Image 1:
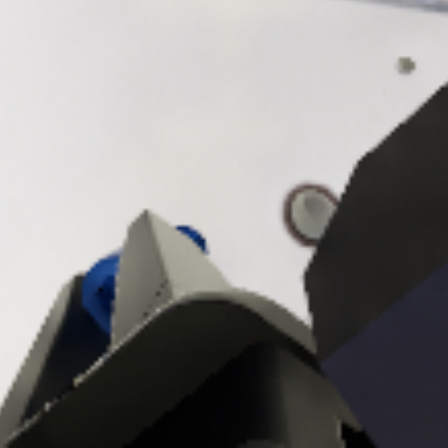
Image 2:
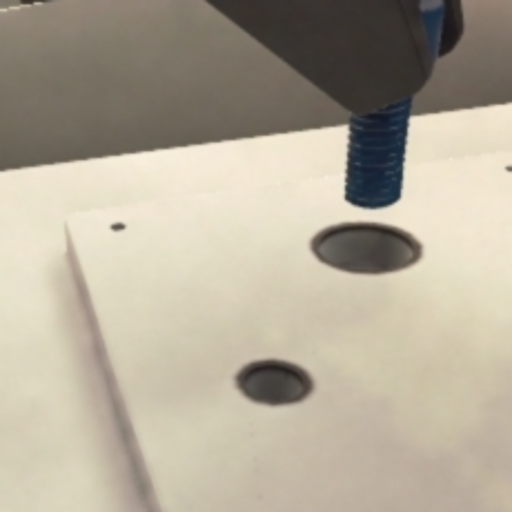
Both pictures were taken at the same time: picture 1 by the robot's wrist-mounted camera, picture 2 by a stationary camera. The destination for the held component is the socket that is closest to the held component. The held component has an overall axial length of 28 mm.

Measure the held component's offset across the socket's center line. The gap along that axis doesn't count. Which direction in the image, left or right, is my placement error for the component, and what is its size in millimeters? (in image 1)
Left, 14.0 mm

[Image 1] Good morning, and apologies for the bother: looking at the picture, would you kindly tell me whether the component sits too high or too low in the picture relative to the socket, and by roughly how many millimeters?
Too high, by 1.0 mm

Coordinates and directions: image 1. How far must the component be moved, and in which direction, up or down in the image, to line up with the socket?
1.0 mm down

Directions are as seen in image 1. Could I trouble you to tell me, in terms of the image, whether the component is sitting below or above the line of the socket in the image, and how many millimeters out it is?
Above, 1.0 mm
